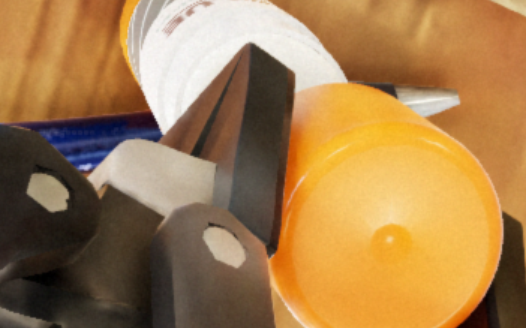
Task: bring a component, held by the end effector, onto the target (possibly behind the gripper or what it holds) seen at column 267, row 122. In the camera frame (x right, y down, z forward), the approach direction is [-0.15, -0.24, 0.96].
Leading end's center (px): [336, 188]
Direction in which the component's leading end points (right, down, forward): [-0.21, -0.27, 0.94]
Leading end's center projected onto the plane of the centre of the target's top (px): [318, 168]
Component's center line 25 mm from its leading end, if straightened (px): [382, 241]
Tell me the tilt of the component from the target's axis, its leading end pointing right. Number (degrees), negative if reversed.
-3
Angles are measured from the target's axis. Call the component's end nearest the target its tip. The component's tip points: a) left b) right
a
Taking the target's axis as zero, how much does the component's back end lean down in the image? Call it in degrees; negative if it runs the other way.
2
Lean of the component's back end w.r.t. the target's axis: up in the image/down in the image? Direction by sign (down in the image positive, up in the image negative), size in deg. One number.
2
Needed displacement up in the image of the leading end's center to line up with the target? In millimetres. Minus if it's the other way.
6.5
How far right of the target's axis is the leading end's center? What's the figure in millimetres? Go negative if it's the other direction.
6.9
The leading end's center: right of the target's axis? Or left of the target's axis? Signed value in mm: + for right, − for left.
6.9
